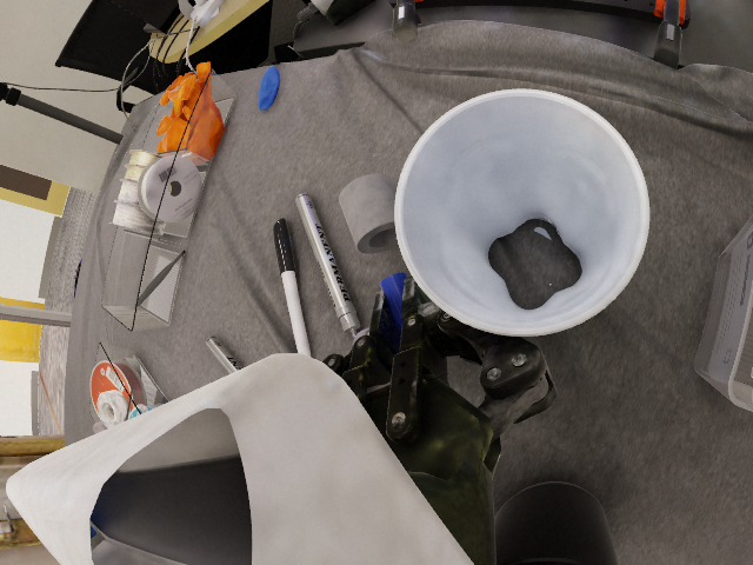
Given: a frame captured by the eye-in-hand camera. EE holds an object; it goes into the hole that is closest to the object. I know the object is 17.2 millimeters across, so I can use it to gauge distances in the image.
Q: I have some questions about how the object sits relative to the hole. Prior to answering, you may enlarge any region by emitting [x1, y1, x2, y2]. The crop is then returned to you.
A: [320, 180, 450, 310]
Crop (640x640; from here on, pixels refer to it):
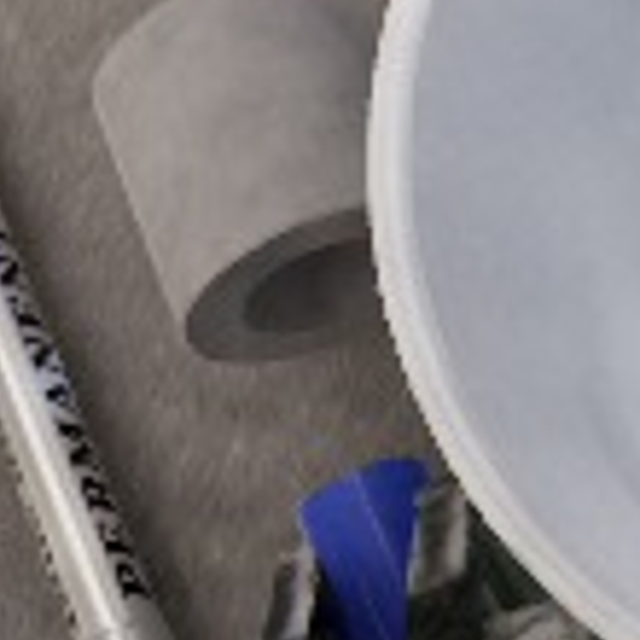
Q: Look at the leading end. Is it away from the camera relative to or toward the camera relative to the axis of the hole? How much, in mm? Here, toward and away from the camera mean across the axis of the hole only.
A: Away, 4.4 mm
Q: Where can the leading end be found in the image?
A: (357, 482)
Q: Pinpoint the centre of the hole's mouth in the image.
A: (325, 287)
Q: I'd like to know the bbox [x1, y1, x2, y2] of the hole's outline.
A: [241, 237, 407, 334]
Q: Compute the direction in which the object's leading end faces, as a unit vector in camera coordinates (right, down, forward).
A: [-0.36, -0.91, 0.22]
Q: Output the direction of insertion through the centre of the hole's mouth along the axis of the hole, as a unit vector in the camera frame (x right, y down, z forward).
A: [-0.34, -0.88, 0.32]
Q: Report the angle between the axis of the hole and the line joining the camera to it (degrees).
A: 65°
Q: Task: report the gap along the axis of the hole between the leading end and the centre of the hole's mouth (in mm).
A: 23.5 mm
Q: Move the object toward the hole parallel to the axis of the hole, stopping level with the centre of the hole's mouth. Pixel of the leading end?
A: (290, 317)
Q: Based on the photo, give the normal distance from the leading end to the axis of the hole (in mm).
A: 7.0 mm
